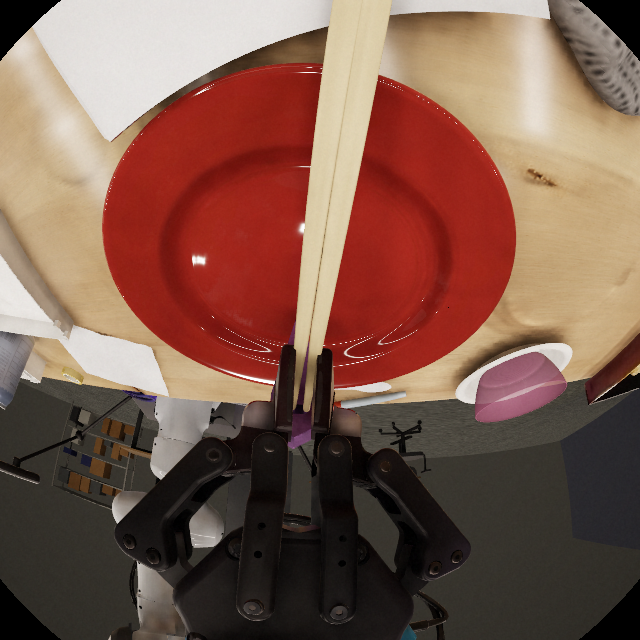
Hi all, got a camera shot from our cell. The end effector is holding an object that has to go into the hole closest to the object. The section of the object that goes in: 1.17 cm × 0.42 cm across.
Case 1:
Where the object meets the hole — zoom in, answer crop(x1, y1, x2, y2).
crop(260, 350, 360, 450)
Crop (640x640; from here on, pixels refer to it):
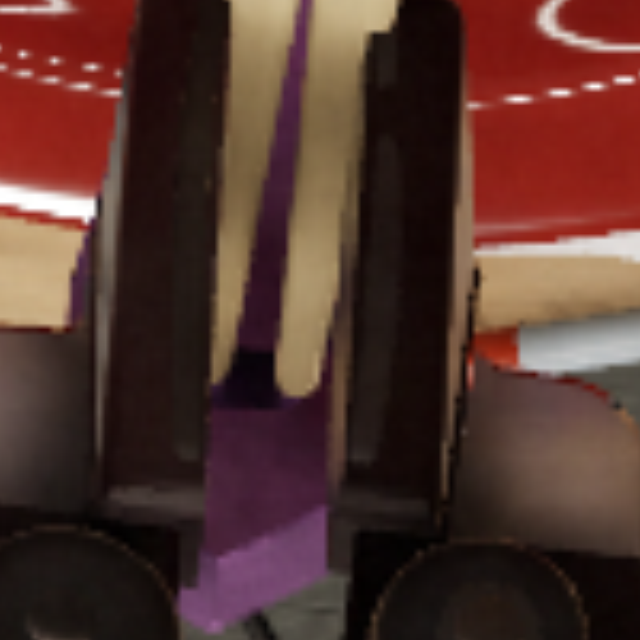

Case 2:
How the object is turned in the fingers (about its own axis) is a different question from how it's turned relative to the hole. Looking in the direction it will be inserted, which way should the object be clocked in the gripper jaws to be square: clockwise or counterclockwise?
Counterclockwise

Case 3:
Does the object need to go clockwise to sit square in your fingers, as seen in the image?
No

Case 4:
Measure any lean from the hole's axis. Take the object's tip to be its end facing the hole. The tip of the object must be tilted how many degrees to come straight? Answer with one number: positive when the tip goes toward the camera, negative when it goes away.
-10°

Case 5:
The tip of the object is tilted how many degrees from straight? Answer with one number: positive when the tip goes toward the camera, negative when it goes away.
+10°

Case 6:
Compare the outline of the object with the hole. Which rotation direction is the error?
Clockwise

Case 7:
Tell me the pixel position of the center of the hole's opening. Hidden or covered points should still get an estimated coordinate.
(227, 377)

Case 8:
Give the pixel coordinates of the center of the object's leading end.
(253, 370)

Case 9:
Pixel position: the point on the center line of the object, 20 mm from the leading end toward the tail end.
(270, 250)

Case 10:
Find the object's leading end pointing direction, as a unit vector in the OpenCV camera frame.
[-0.12, 0.72, 0.68]

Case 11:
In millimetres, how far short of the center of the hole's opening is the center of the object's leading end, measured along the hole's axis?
4.2 mm

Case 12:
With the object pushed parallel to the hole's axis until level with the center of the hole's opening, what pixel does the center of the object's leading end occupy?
(251, 384)
